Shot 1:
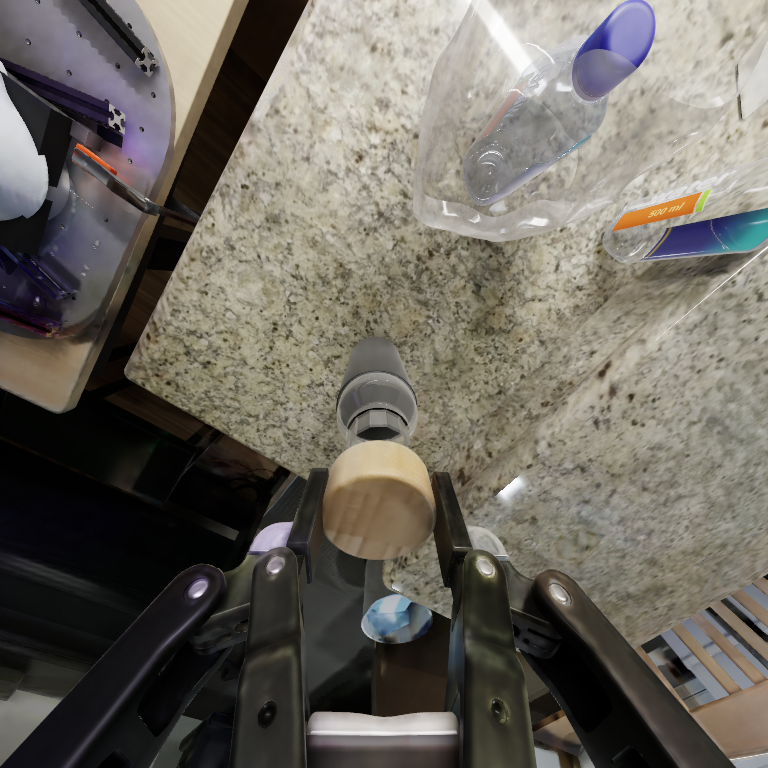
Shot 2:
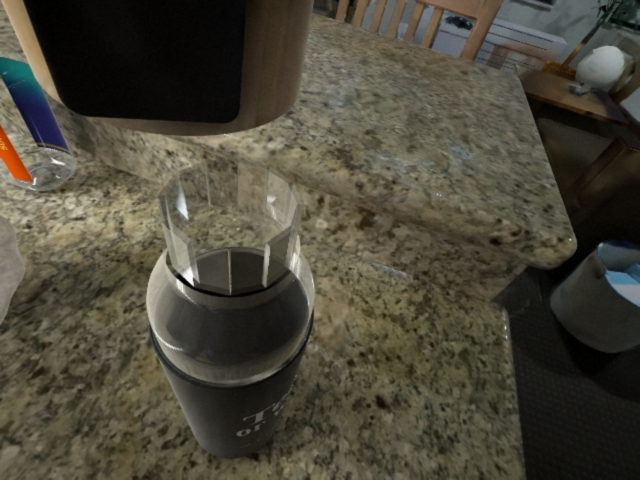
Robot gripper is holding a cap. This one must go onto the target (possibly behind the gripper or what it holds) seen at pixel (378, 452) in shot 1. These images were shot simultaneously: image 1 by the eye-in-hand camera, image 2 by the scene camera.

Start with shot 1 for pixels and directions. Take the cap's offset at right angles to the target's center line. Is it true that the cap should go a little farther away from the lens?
Yes
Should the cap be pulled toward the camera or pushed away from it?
pushed
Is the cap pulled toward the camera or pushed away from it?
pulled
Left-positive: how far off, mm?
0.8 mm
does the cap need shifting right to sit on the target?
yes
